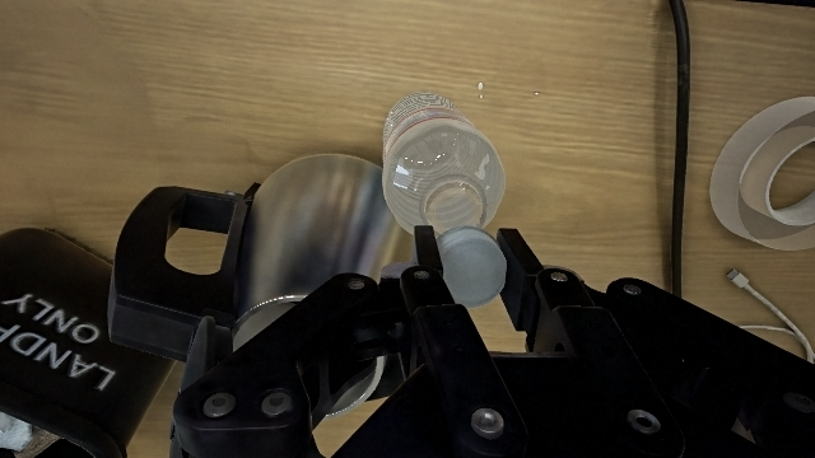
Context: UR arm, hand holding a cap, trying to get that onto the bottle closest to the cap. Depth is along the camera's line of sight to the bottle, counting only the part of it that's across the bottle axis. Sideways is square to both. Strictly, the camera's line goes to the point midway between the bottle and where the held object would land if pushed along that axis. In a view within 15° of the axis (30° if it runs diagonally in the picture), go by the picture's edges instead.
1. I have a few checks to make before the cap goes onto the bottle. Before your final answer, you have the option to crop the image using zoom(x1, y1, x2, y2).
zoom(400, 170, 550, 320)
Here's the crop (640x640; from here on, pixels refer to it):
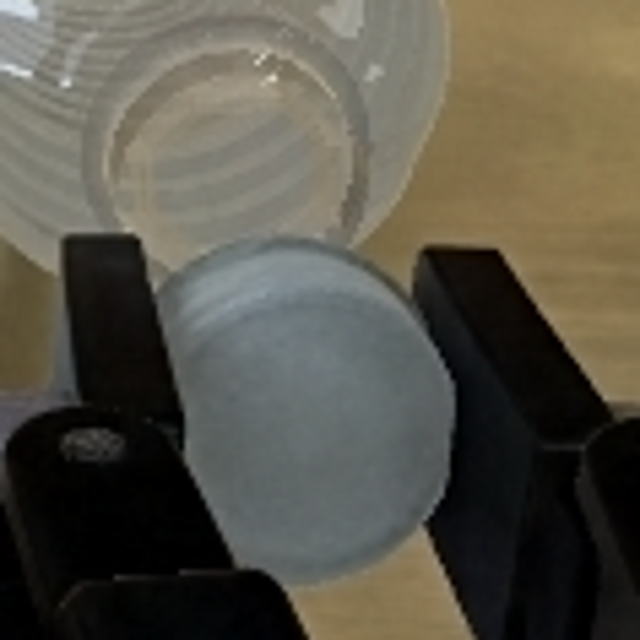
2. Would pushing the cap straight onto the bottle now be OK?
Not yet. Tilt the cap's rear end 4° left and 8° farther from the camera, pivoting on its leading end. Shift the cap 3.6 mm right and 6.6 mm closer to the camera. Then push it straight on.
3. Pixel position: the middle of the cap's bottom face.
(275, 395)
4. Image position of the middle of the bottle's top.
(242, 195)
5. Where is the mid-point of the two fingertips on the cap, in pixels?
(266, 340)
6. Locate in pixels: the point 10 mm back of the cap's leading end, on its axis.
(296, 433)
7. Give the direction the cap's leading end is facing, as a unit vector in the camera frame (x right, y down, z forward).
[-0.05, -0.25, 0.97]
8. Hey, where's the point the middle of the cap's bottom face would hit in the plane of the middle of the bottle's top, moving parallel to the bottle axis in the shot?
(229, 264)
